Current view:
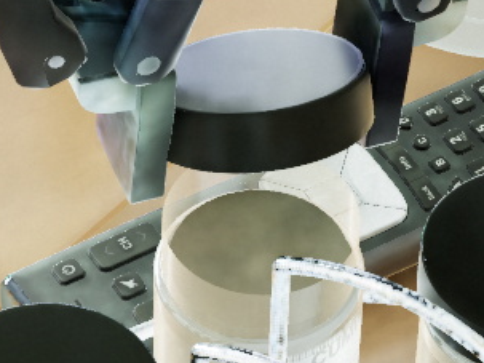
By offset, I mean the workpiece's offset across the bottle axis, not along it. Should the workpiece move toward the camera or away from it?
toward
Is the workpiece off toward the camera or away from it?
away
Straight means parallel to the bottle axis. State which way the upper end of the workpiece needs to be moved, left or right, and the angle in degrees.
Right, 8 degrees
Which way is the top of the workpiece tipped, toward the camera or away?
away
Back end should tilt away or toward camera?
toward
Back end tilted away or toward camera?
away
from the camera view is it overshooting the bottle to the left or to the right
to the left
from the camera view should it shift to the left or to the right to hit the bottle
to the right
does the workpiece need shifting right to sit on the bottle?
yes
